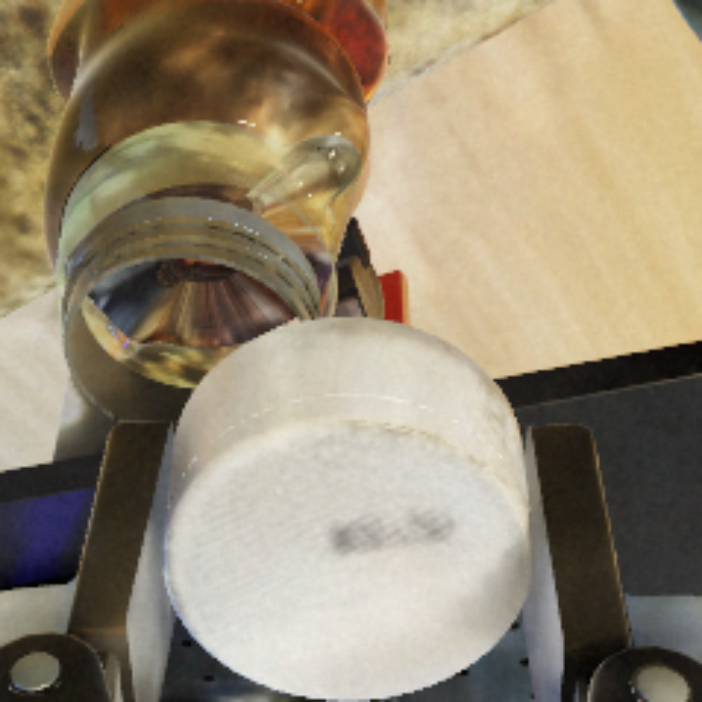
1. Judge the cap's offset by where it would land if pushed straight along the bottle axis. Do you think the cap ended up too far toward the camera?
Yes
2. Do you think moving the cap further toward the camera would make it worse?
Yes
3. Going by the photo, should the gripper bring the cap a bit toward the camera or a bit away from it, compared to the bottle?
A bit away from the camera, 5.9 mm.
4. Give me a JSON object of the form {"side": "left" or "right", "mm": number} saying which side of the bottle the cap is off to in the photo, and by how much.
{"side": "right", "mm": 20.2}
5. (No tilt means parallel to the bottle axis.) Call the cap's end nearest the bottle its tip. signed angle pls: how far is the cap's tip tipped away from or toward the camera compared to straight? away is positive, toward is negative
+10°
